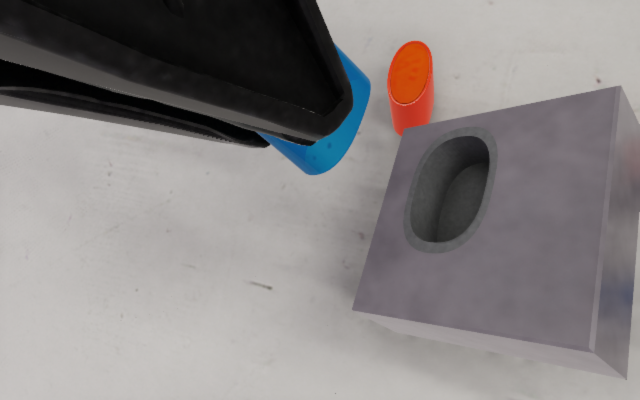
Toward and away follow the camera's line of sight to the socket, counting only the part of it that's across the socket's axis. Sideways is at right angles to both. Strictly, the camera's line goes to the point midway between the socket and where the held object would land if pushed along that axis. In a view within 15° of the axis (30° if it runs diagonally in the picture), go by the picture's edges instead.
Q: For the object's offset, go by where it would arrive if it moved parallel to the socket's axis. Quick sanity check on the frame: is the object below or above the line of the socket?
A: Below

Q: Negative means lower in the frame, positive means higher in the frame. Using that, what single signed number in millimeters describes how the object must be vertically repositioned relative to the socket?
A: +6.7 mm

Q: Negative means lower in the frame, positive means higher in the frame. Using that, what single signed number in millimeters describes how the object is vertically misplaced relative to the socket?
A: -6.7 mm

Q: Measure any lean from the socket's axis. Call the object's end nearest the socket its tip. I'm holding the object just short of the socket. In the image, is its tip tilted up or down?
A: Down

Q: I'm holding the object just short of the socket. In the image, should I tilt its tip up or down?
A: Up
